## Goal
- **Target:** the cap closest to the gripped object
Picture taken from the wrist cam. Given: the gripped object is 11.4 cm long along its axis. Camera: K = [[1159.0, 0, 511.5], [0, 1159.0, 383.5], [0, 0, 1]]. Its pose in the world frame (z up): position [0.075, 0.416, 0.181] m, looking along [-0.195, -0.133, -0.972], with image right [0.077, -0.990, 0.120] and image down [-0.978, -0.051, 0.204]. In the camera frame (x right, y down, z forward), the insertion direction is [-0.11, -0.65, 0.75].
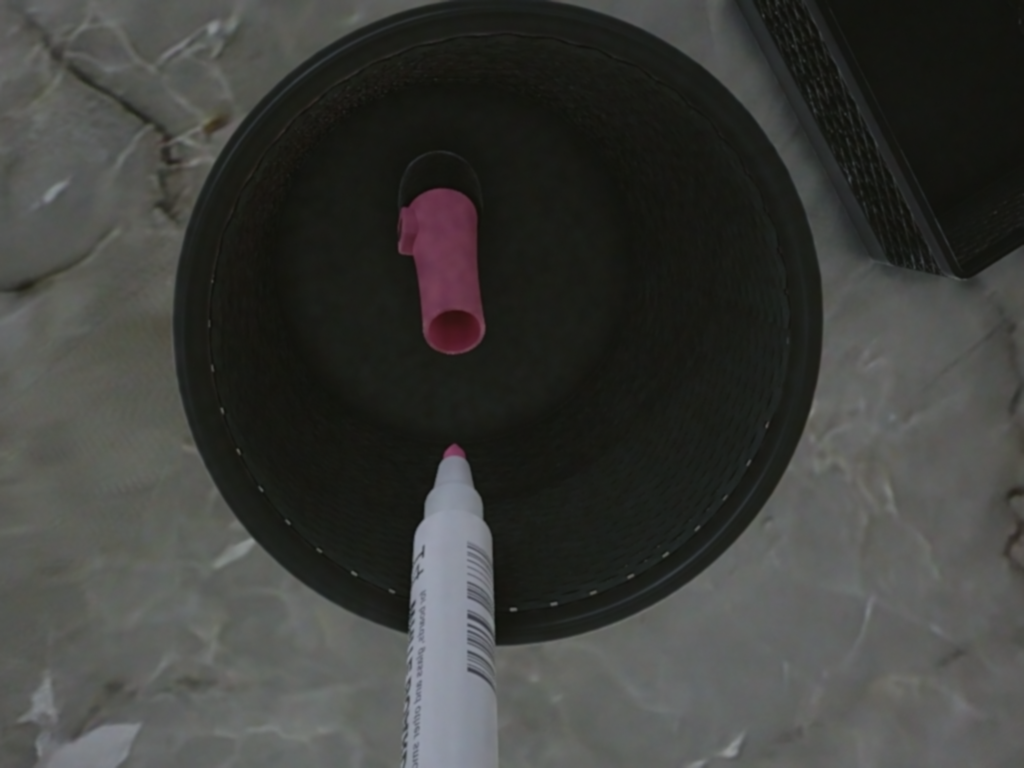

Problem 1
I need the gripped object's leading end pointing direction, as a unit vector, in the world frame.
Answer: [0.32, -0.06, -0.95]
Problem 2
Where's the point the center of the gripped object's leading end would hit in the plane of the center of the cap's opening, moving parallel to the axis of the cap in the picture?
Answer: (443, 338)
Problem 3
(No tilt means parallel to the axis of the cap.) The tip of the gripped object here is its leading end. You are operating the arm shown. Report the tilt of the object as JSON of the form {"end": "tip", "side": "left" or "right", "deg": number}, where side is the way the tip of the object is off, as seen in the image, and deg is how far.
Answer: {"end": "tip", "side": "right", "deg": 3.7}
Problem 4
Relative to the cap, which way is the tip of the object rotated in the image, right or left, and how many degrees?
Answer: Right, 3.7 degrees
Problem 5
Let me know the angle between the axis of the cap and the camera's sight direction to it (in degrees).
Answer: 38.5°
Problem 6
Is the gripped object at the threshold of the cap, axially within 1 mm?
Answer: No
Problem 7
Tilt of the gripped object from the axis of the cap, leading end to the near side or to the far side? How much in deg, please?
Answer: Far side, 11.3°
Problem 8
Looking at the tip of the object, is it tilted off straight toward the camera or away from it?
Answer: Away
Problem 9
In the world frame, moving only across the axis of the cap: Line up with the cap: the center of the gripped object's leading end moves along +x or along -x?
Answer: +x
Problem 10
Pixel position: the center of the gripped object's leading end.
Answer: (454, 446)
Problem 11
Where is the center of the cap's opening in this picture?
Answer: (454, 330)
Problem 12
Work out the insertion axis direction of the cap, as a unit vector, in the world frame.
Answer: [0.48, 0.04, -0.87]
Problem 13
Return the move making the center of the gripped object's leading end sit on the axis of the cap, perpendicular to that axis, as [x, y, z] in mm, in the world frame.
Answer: [1.5, -1.8, 0.8]
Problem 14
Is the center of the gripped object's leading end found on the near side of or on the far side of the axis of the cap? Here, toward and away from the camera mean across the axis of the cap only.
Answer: Far side
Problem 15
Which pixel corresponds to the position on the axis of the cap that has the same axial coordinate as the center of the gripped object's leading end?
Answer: (467, 438)
